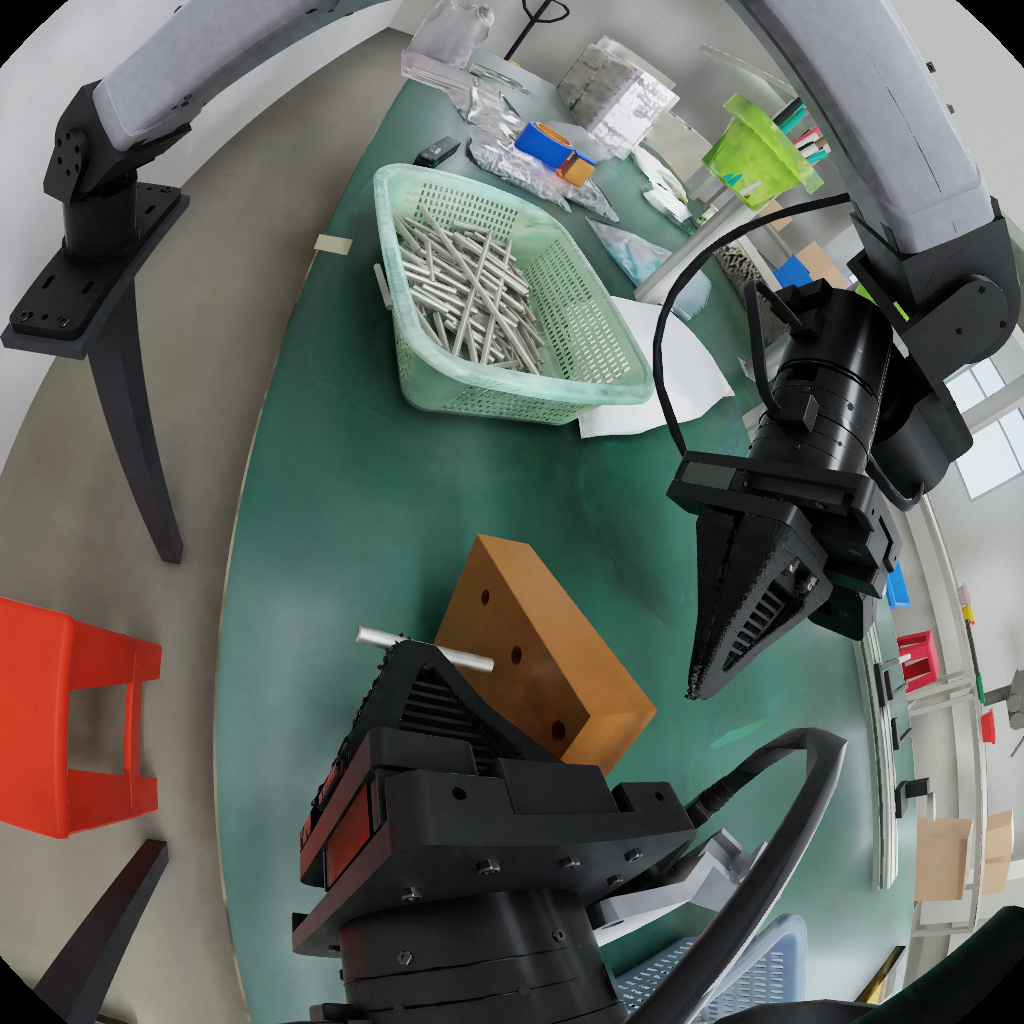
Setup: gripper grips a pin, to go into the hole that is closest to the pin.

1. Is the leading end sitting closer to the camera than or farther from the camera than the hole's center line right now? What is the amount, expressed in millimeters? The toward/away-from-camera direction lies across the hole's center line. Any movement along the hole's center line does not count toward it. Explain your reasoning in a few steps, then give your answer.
Leading end at (490, 665), hole at (516, 655)
Gap along the axis ≈ 8.9 mm
Pushed straight in, it lands at (510, 667)
Its miss has a component of 5.3 px farther from the camera
Scale that way ≈ 1.27 px/mm
Offset = 5.3 / 1.27 = 4.2 mm
So: 4.2 mm farther

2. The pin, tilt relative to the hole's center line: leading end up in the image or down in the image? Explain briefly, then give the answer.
Leading end at (490, 665)
50 mm back along its center line: (370, 636)
If it were straight, that would be at (367, 654)
The difference has a component of 18.2 px up in the image
At about 2.77 px/mm, that's 18.2 / 2.77 = 6.6 mm
Its back end leans asin(6.6 / 50) = 8° that way, so its leading end points down in the image
So: down

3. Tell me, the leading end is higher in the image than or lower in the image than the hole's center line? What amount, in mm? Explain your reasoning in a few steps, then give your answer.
Leading end at (490, 665), hole at (516, 655)
Gap along the axis ≈ 8.9 mm
Pushed straight in, it lands at (510, 667)
Its miss has a component of 12.1 px down in the image
Scale that way ≈ 2.44 px/mm
Offset = 12.1 / 2.44 = 5.0 mm
So: 5.0 mm lower

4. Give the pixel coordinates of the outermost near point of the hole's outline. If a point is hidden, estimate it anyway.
(521, 655)

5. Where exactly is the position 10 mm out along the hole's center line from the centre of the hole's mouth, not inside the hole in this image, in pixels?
(494, 653)

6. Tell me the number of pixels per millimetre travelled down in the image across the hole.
2.5

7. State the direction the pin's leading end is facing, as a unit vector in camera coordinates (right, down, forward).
[0.84, 0.33, 0.43]

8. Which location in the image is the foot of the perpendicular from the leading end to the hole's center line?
(496, 653)
